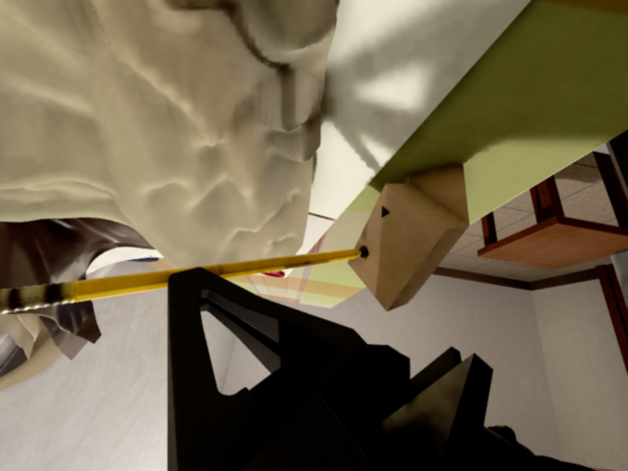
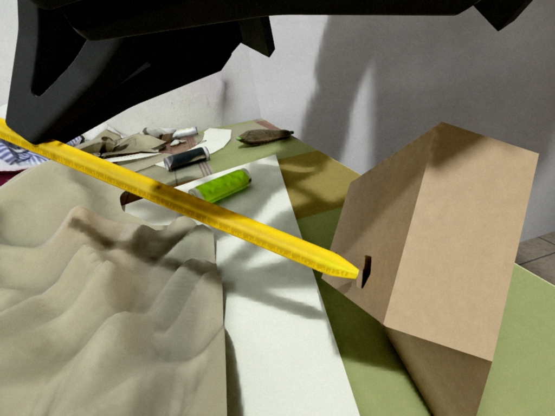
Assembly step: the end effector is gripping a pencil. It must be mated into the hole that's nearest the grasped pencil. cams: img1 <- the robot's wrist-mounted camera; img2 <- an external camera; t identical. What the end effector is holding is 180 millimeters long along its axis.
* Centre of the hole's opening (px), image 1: (363, 252)
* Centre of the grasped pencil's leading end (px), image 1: (360, 252)
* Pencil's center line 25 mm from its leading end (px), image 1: (337, 255)
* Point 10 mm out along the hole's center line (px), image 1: (354, 253)
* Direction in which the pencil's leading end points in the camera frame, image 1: [0.76, -0.04, 0.65]
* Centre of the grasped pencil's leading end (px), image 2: (358, 274)
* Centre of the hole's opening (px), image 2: (363, 271)
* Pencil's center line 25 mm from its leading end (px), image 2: (281, 243)
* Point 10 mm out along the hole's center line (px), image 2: (332, 261)
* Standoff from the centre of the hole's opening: 1.9 mm
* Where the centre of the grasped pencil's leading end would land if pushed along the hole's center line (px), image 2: (363, 276)
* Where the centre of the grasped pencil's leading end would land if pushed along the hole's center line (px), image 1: (362, 252)
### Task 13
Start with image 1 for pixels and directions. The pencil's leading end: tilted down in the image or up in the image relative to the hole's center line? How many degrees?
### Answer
2° down
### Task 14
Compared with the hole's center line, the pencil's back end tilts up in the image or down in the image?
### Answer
Up
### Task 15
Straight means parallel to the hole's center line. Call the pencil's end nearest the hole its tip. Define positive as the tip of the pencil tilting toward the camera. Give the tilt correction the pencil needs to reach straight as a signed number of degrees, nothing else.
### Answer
8
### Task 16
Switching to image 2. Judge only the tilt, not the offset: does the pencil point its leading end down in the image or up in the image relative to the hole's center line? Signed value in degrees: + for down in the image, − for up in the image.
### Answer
+4
